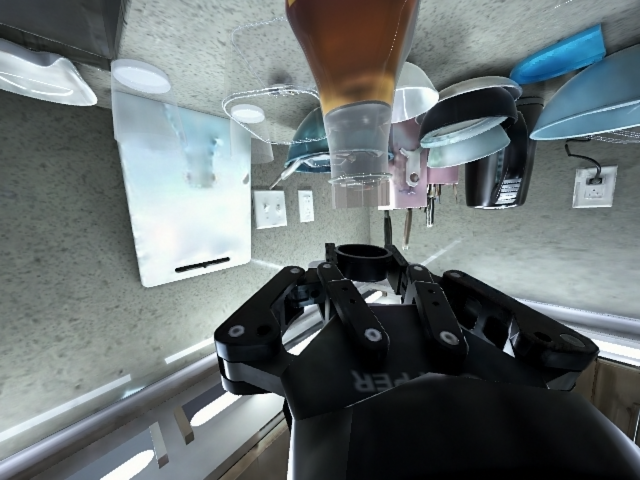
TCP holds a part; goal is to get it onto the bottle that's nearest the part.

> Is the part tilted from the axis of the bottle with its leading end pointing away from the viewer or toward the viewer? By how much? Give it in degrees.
toward, 2°

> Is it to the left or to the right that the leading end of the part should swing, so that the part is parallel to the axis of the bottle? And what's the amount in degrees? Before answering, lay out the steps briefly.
Leading end at (362, 249)
10 mm back along its center line: (361, 263)
If it were straight, that would be at (362, 263)
The difference has a component of 1.3 px to the left
At about 1.4 px/mm, that's 1.3 / 1.4 = 0.9 mm
Its rear end leans asin(0.9 / 10) = 5° that way, so its leading end points to the right
So: left, 5°

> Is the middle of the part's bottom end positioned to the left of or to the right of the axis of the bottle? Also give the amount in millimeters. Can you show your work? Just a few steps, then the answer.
Leading end at (362, 249), bottle at (360, 207)
Gap along the axis ≈ 30.8 mm
Pushed straight on, it lands at (361, 206)
Its miss has a component of 0.4 px to the right
Scale that way ≈ 1.53 px/mm
Offset = 0.4 / 1.53 = 0.3 mm
So: right, 0.3 mm

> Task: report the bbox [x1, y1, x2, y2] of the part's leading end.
[334, 243, 392, 258]

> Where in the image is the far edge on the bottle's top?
(360, 206)

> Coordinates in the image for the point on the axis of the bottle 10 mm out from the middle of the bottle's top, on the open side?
(361, 222)

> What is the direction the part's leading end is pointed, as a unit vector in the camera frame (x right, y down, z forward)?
[0.02, -0.98, -0.21]

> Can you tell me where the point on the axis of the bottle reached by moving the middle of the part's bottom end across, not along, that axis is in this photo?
(362, 254)
